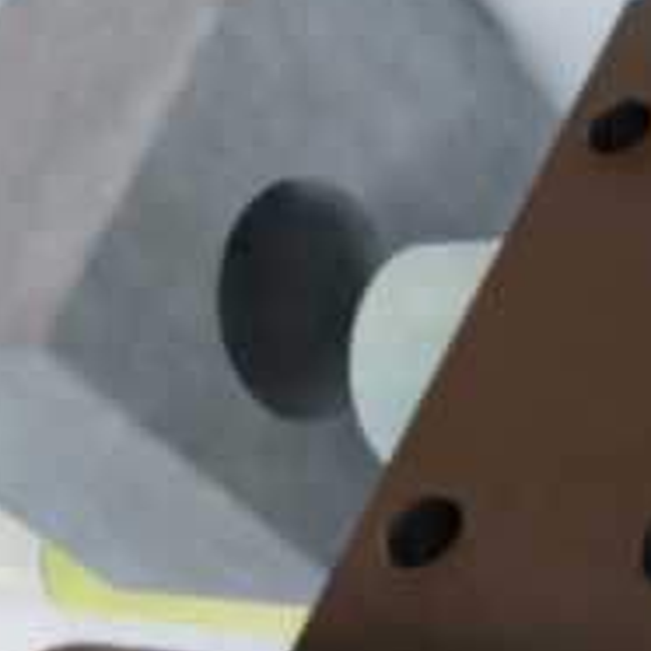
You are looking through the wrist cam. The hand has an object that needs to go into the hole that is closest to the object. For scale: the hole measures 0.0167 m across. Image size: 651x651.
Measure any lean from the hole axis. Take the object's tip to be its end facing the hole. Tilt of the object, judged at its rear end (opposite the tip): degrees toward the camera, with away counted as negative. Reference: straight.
-3°
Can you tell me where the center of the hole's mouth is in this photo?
(309,298)
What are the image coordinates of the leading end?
(423,362)
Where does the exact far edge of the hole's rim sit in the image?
(393,297)
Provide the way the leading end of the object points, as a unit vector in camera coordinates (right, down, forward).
[-0.82, 0.08, 0.57]
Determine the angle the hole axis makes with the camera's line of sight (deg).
45°
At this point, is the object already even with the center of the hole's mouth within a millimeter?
no
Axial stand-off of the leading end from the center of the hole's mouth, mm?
10.2 mm
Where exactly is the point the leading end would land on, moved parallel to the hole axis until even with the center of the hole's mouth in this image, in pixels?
(311,364)
